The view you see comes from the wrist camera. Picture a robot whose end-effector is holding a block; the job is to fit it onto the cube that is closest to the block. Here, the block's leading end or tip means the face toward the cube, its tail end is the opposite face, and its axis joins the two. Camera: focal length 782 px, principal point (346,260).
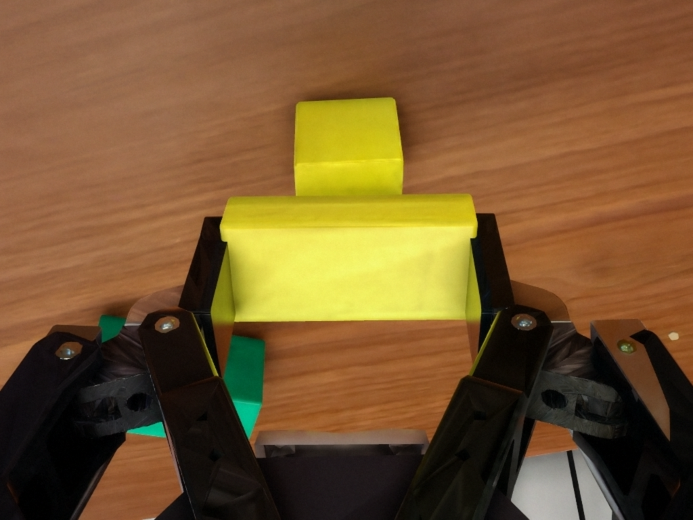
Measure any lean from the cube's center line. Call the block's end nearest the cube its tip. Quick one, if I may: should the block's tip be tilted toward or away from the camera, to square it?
Toward
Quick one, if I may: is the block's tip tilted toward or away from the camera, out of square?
Away
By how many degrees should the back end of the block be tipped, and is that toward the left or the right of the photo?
2.6°, toward the right.
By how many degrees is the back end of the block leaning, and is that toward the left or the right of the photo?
2.6°, toward the left.
